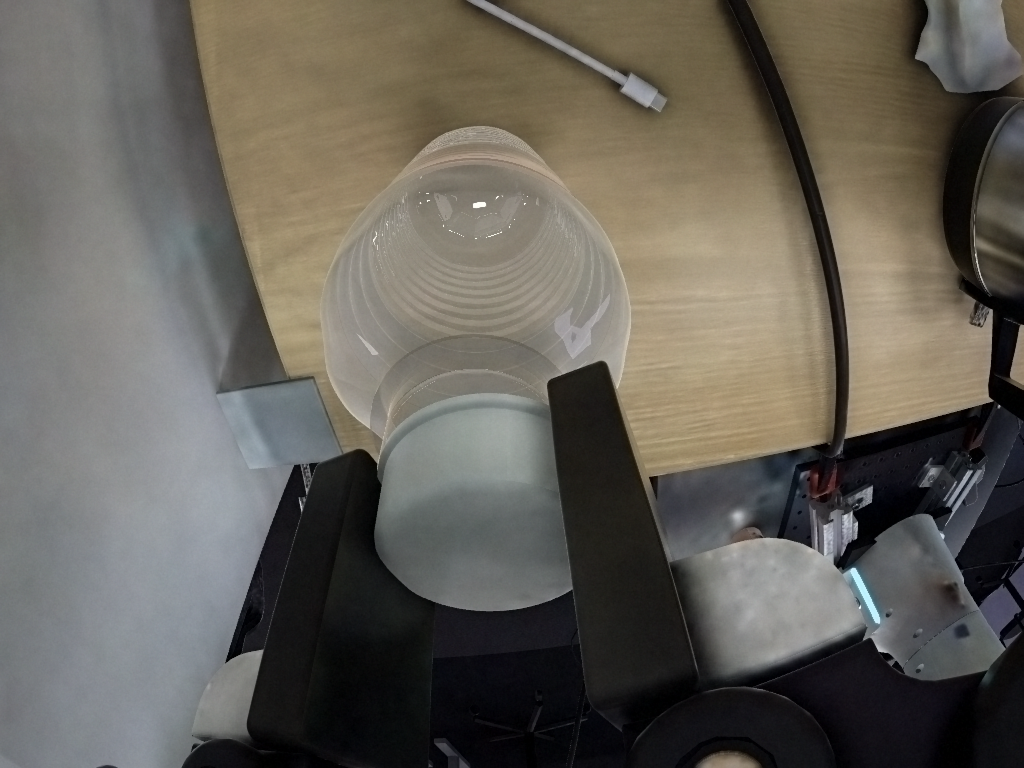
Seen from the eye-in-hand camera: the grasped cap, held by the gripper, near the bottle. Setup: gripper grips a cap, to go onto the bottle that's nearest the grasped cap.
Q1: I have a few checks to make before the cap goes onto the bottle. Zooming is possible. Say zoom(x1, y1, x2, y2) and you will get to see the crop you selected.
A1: zoom(330, 220, 680, 570)
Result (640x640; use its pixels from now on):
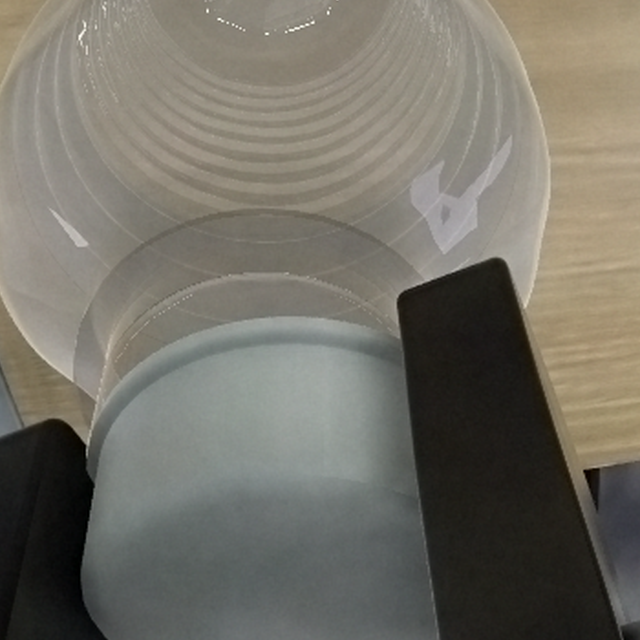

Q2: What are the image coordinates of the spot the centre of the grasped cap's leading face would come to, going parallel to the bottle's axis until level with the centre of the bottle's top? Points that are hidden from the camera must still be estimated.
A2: (289, 416)

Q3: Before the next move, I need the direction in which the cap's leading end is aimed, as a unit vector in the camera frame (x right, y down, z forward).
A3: [-0.03, -0.58, 0.81]

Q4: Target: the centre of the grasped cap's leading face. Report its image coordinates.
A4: (292, 477)

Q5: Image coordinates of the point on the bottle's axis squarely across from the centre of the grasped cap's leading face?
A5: (265, 476)

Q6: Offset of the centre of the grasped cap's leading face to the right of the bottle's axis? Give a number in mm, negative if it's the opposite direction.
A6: 1.9

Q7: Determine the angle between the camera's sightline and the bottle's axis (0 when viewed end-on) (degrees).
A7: 39 degrees

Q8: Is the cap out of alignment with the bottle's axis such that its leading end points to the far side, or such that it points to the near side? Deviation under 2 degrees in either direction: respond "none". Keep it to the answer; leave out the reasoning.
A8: near side

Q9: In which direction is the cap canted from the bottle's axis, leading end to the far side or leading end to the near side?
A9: near side

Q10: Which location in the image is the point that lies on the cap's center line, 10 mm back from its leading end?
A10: (291, 591)

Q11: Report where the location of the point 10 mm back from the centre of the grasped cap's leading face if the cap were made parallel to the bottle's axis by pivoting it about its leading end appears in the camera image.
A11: (296, 585)

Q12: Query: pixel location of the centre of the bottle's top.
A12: (265, 415)

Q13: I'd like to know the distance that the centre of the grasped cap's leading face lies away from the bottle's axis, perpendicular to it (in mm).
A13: 1.9 mm
